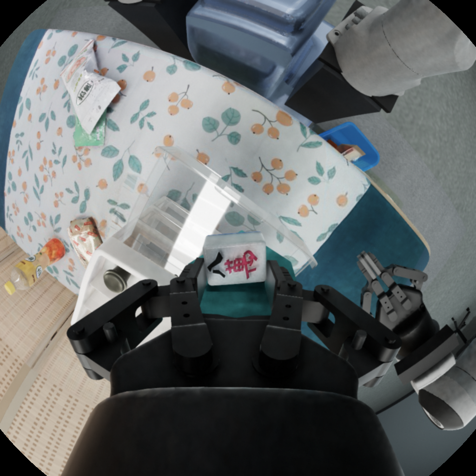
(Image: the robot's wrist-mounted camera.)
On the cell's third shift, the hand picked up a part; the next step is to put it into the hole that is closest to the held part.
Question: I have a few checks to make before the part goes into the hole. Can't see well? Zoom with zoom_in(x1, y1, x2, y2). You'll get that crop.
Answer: zoom_in(170, 220, 300, 350)
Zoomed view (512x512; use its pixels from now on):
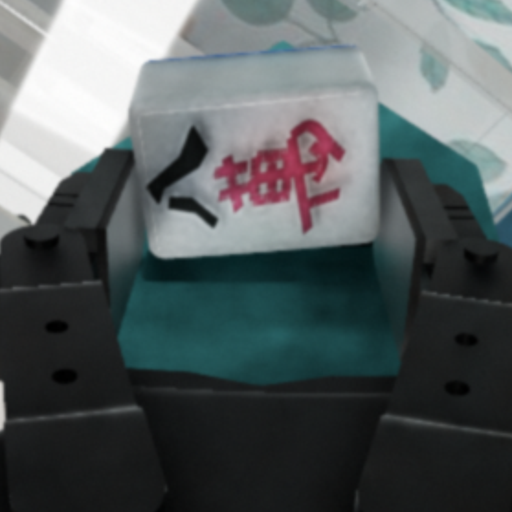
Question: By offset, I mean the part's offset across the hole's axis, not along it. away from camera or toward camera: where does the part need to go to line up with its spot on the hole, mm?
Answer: away from camera, 4.8 mm
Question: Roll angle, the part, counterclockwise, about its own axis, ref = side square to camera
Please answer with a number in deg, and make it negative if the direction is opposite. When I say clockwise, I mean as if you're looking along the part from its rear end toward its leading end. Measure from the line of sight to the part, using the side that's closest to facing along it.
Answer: -1
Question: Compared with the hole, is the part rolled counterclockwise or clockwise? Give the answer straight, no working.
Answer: counterclockwise
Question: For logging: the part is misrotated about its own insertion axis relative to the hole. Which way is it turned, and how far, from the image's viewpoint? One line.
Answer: counterclockwise 5 degrees
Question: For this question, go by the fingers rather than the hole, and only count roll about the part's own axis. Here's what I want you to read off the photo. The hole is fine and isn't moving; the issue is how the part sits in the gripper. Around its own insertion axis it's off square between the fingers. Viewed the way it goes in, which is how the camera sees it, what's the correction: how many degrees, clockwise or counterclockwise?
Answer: 2 degrees clockwise
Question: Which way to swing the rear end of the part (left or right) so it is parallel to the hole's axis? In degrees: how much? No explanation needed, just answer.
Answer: 1° right
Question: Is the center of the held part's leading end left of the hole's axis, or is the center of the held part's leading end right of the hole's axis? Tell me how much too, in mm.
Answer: 0.2 mm right
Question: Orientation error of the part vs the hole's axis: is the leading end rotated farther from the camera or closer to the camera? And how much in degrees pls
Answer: 4° closer
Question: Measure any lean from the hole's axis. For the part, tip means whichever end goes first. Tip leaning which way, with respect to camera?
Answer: Toward the camera.
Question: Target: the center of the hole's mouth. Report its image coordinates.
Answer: (264, 241)
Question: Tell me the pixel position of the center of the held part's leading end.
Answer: (263, 225)
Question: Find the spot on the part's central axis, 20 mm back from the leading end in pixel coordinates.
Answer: (256, 135)
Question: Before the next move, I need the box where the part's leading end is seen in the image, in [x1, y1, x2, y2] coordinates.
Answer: [152, 189, 379, 263]
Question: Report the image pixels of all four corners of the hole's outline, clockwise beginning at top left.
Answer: (160, 206), (377, 203), (384, 280), (138, 281)
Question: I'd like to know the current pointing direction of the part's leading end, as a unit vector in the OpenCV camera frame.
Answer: [0.07, 0.92, 0.37]
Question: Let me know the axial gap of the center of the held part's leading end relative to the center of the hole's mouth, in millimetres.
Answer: 7.8
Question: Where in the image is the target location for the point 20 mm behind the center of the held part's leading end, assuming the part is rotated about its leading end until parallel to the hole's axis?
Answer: (257, 138)
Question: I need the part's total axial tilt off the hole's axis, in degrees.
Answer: 4
